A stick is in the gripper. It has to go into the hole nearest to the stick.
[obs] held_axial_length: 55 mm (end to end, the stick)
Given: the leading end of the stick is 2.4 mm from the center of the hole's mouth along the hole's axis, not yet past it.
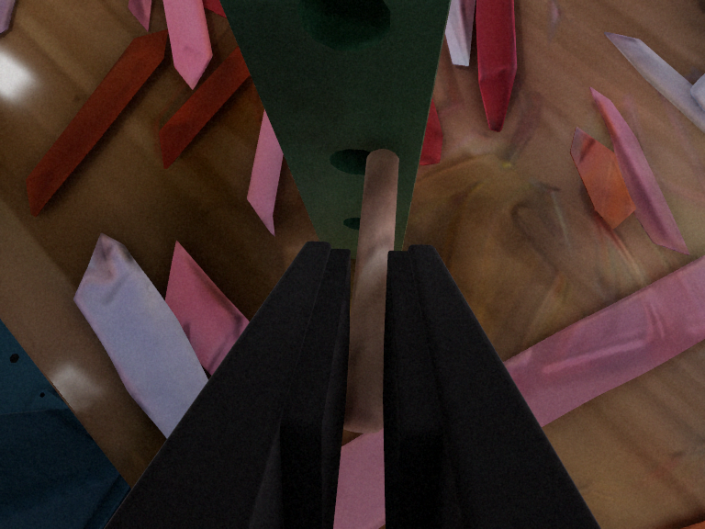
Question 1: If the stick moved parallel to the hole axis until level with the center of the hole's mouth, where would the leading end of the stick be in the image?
[384, 147]

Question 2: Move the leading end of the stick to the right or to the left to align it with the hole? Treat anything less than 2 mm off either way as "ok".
left

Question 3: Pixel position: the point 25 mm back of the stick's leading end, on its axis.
[374, 260]

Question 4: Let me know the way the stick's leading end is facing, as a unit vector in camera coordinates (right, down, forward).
[0.09, -0.87, 0.49]

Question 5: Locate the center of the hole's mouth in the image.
[357, 162]

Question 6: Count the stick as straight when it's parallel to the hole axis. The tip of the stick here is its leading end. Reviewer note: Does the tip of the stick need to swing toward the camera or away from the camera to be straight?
The tip needs to swing 15° toward the camera.

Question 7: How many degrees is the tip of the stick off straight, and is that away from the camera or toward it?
15°, away from the camera

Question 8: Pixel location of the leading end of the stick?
[383, 158]

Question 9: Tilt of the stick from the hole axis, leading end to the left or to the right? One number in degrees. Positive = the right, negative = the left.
0

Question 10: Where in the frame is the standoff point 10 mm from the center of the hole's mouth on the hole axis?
[352, 203]

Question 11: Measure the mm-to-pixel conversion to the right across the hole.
4.4

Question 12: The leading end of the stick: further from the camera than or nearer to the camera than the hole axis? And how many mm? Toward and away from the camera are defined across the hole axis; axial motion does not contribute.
8 mm nearer
